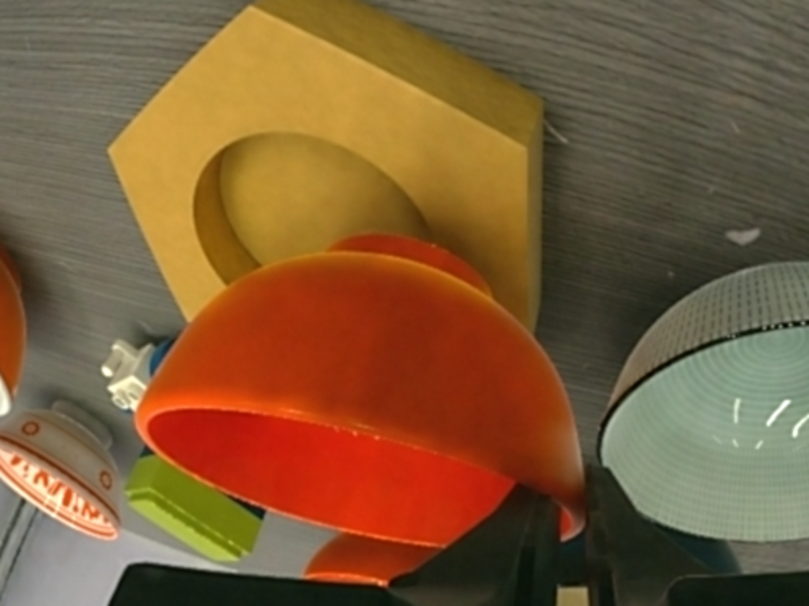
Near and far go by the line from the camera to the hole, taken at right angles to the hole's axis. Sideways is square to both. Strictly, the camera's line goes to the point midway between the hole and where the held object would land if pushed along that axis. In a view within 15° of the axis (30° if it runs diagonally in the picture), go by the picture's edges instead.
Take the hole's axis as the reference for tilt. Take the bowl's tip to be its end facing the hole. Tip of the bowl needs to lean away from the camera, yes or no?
Yes
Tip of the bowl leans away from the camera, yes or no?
No
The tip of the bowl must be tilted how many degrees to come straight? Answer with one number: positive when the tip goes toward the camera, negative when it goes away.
-10°
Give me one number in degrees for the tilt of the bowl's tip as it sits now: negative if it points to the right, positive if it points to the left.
+7°
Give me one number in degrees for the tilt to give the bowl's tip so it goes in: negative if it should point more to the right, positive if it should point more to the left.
-7°
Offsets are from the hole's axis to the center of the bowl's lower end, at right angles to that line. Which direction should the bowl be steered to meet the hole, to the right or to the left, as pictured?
It should be steered to the left.
